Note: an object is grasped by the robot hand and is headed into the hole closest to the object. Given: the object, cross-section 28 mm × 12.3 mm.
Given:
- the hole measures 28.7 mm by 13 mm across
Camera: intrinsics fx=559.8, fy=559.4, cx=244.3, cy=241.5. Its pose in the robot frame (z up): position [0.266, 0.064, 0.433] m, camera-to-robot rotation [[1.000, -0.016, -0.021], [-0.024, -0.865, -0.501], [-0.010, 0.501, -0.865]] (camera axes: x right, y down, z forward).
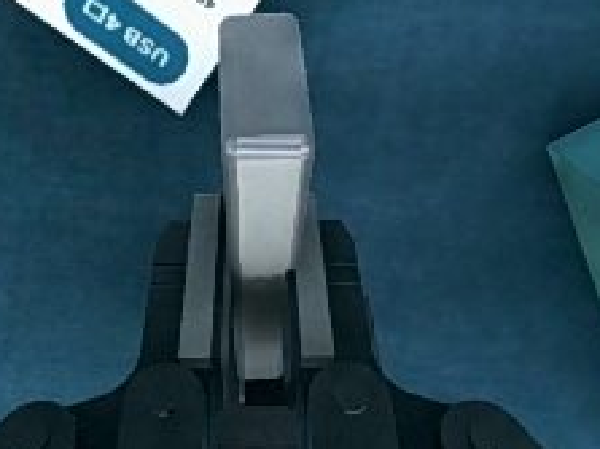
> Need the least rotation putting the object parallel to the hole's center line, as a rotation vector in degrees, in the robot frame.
[-11, 0, 1]

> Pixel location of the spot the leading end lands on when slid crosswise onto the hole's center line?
(264, 352)

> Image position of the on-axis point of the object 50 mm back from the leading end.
(259, 239)

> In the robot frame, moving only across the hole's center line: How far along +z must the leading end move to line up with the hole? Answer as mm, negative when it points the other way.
6

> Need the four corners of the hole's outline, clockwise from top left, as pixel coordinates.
(241, 315), (285, 315), (290, 406), (240, 406)

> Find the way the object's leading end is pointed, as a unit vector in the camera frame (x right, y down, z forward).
[0.01, 0.52, 0.85]

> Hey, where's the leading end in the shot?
(257, 332)

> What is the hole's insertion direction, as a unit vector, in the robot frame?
[0.00, -0.95, -0.31]

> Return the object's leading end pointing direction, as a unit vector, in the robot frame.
[-0.01, -0.88, -0.48]

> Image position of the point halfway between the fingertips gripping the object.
(254, 248)

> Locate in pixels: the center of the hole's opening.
(264, 358)

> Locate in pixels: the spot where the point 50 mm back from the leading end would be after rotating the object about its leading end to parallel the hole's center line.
(255, 204)

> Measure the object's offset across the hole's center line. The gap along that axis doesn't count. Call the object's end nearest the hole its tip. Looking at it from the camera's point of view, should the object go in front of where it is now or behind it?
front

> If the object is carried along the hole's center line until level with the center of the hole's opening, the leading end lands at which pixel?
(257, 339)

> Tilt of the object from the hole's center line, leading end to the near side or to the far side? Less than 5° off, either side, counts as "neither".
far side

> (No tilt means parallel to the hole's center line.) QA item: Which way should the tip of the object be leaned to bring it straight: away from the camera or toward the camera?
The tip should be leaned 10.6° toward the camera.

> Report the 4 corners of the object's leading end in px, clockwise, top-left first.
(234, 289), (275, 287), (282, 379), (237, 381)
